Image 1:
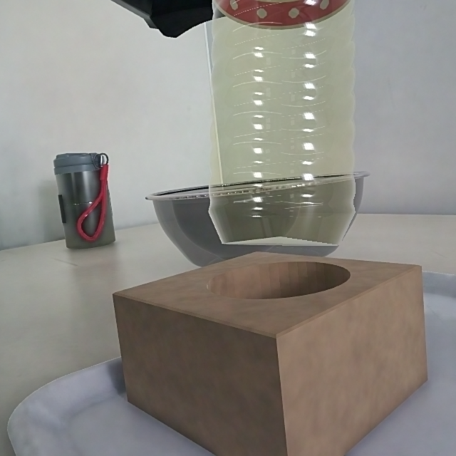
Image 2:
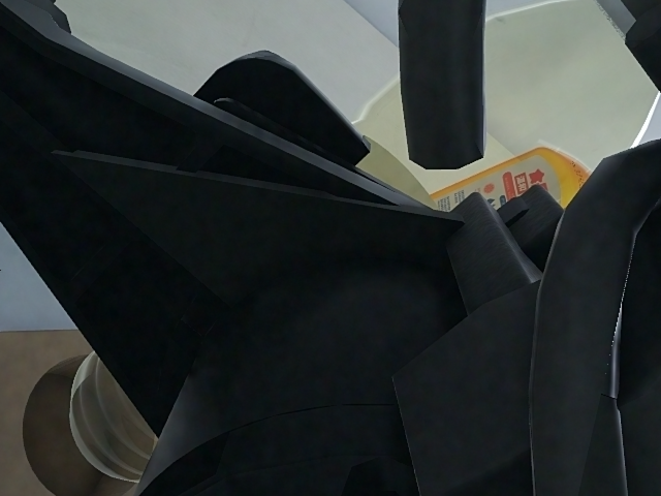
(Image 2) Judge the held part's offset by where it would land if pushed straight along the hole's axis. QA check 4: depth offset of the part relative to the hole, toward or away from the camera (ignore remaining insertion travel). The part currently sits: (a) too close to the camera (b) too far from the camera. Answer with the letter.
b
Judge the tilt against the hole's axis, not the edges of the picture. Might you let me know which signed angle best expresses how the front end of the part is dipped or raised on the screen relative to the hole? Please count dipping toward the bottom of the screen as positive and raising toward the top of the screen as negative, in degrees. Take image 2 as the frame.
+12.4°
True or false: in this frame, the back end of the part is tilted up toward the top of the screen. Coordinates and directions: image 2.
True
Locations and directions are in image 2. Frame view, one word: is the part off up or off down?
down
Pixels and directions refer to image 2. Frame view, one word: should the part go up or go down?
up
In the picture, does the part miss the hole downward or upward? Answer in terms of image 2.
It misses downward in the picture.
